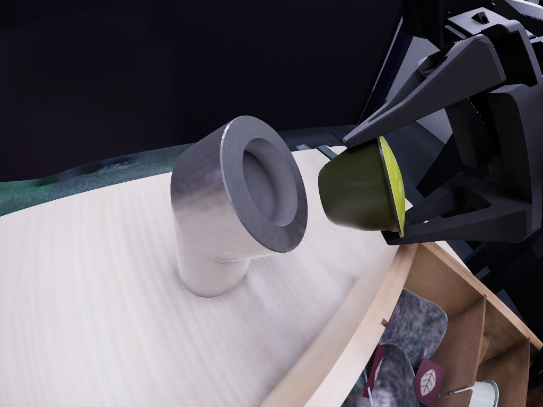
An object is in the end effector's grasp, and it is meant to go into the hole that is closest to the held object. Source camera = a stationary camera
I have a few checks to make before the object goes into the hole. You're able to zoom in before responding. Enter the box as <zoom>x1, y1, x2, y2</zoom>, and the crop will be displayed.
<zoom>250, 60, 520, 330</zoom>
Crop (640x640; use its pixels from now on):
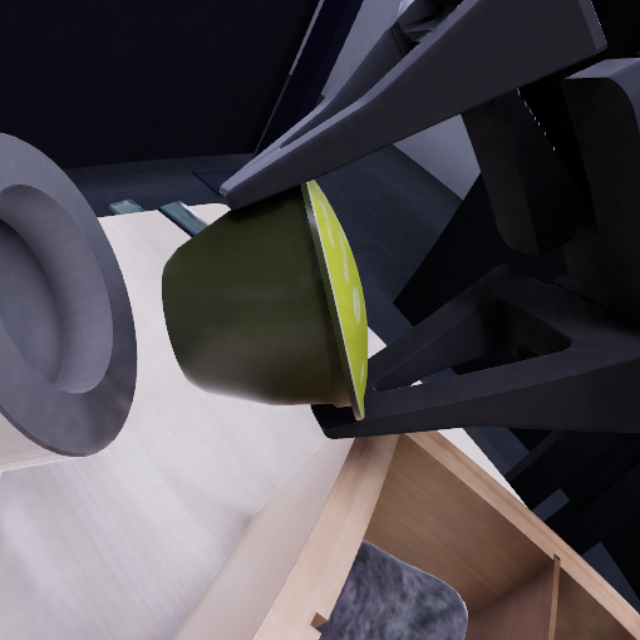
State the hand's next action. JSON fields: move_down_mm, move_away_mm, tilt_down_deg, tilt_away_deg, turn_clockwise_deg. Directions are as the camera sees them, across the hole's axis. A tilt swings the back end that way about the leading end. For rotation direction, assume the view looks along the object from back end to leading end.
{"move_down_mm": -16.4, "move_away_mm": -17.1, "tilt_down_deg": -4, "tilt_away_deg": -1, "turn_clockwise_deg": 0}
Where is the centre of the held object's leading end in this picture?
(183, 323)
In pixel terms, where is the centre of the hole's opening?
(56, 285)
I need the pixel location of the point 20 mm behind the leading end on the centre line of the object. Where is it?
(271, 303)
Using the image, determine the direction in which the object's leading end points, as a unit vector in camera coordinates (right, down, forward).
[-0.83, 0.20, 0.51]
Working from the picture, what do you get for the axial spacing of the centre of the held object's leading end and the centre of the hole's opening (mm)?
18
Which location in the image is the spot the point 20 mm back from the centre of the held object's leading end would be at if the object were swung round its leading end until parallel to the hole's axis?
(269, 297)
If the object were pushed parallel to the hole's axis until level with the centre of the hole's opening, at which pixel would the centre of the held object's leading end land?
(114, 344)
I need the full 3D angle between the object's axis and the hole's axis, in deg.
4
